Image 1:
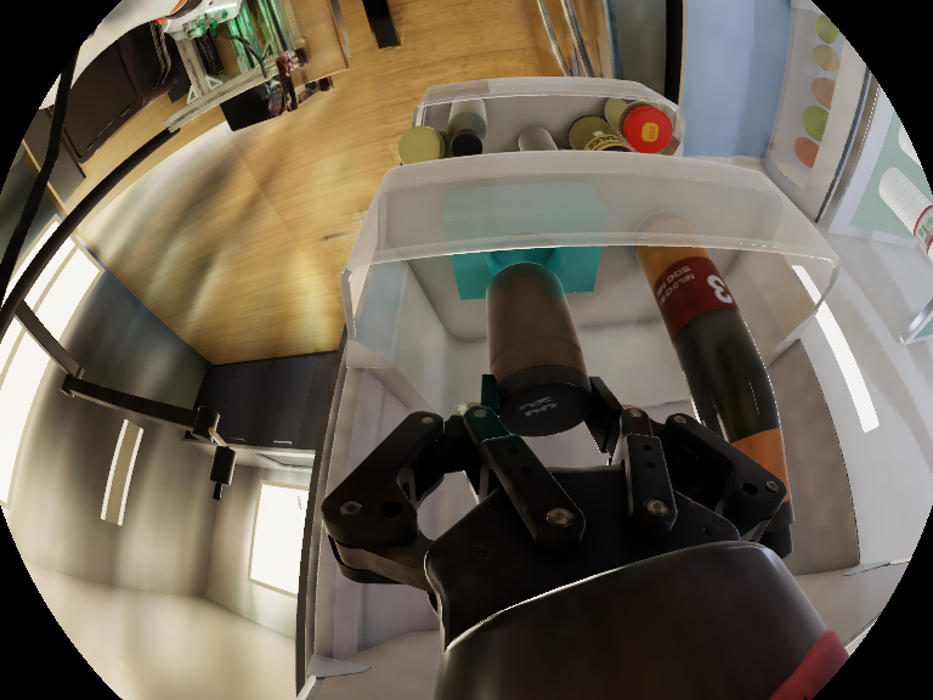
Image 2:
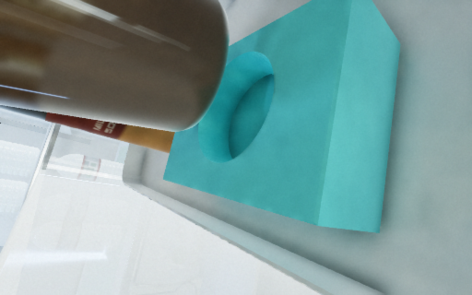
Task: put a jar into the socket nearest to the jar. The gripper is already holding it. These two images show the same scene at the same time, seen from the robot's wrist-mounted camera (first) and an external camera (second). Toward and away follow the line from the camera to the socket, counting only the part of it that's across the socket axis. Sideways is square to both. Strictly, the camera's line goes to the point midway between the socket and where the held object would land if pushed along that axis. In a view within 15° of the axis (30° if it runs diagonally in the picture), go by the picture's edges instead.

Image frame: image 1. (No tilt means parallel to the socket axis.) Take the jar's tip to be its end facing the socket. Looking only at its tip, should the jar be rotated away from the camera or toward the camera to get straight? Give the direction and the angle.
Toward the camera, 9°
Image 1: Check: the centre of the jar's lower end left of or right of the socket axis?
Left
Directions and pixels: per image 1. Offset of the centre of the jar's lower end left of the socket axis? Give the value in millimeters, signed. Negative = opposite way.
3
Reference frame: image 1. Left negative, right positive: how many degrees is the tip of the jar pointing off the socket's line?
-2°
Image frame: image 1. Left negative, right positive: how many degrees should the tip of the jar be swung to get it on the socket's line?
2°
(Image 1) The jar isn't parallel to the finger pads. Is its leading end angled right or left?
Left
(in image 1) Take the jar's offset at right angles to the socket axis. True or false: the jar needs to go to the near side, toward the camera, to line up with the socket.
True
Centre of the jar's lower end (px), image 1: (523, 290)
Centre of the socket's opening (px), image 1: (524, 261)
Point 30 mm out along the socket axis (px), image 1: (529, 294)
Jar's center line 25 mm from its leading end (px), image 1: (528, 316)
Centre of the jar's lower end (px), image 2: (196, 68)
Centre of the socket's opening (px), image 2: (229, 106)
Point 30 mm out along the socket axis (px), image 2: (164, 75)
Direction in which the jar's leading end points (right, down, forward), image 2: [0.80, 0.11, 0.59]
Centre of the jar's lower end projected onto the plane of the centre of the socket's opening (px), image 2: (237, 90)
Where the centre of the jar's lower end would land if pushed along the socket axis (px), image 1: (520, 269)
